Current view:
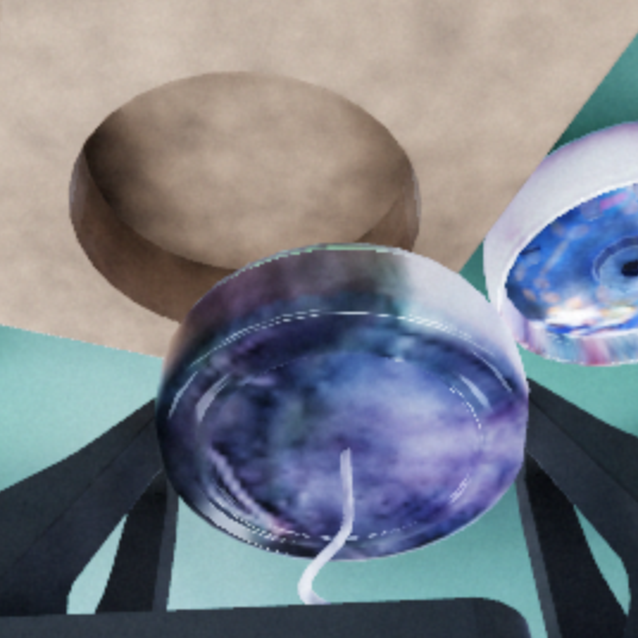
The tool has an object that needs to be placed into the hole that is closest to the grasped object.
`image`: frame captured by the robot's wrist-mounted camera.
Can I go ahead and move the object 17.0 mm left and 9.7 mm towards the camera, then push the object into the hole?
No. Tilt the object's tail end 11° away from the camera, pivoting on its leading end. Then make that move, and push it straight in.

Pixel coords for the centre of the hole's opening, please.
[247, 223]

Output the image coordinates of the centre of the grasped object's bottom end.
[339, 384]

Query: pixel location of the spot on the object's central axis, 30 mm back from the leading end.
[345, 514]

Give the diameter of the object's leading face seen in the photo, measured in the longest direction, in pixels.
344 px

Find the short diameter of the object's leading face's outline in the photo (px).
252 px

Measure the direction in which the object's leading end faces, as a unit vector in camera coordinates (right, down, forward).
[0.00, -0.69, 0.73]

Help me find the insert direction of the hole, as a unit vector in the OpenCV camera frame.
[-0.02, -0.82, 0.58]

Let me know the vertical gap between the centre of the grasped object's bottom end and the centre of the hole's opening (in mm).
31.7 mm

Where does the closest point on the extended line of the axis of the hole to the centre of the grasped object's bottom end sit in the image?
[243, 353]

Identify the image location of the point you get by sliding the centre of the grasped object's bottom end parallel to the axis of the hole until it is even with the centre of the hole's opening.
[333, 258]

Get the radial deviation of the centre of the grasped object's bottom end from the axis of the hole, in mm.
19.6 mm
